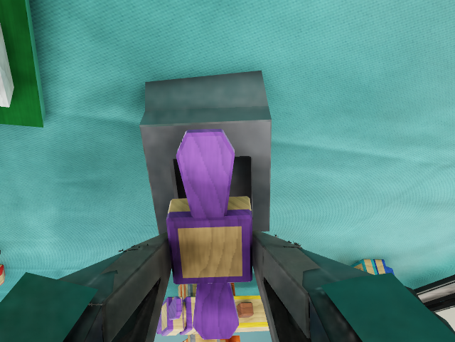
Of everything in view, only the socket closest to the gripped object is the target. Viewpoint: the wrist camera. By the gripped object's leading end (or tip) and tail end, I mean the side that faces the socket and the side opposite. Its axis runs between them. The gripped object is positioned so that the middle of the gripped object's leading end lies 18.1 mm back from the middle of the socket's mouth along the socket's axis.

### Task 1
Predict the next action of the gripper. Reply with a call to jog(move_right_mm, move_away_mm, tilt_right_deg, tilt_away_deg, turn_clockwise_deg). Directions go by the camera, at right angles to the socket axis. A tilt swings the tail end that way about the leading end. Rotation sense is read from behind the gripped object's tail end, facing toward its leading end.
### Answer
jog(-0.2, -6.1, 0, 6, -1)

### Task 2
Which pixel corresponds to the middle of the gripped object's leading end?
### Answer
(211, 229)

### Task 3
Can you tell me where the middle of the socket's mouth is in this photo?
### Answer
(213, 191)

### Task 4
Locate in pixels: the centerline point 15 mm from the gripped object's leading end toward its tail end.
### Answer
(211, 251)

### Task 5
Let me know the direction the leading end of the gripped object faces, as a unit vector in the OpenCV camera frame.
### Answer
[-0.02, -0.44, 0.90]

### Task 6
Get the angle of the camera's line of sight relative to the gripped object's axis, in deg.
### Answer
35°

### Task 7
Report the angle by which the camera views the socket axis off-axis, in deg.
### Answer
35°

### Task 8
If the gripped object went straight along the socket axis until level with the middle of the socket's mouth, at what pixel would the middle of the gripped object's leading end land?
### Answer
(213, 202)
